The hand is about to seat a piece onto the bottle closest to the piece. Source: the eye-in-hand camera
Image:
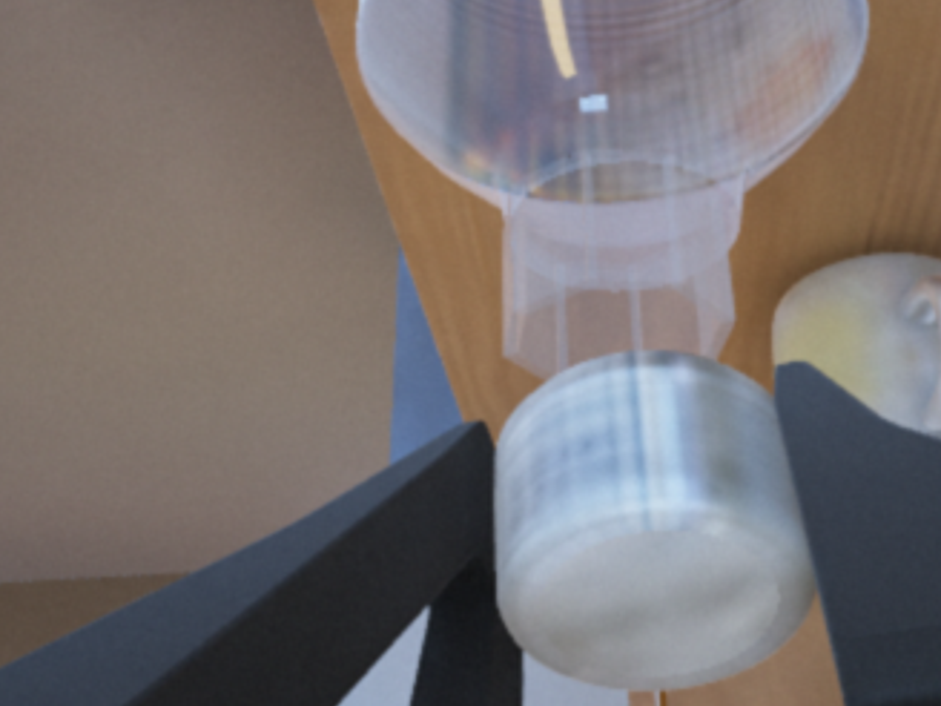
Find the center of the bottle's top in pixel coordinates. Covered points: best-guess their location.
(617, 339)
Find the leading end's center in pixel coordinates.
(643, 444)
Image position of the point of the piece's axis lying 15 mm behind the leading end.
(654, 568)
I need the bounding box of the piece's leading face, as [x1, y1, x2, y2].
[506, 345, 778, 532]
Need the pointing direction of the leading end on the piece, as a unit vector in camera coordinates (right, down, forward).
[-0.03, -0.63, 0.77]
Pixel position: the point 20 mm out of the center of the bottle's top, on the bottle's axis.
(628, 525)
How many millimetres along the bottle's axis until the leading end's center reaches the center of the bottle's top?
10.6 mm
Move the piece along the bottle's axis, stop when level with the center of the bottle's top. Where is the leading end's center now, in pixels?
(637, 350)
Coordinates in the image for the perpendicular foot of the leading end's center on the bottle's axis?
(623, 433)
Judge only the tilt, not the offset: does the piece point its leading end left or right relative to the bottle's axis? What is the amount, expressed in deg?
left, 1 degree
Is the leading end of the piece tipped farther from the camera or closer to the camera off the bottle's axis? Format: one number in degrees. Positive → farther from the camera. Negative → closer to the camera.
17
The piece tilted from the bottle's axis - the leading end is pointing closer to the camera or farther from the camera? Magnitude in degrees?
farther, 17 degrees
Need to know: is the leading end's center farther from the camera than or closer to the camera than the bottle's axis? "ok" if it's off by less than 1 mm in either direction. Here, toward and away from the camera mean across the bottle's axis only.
farther
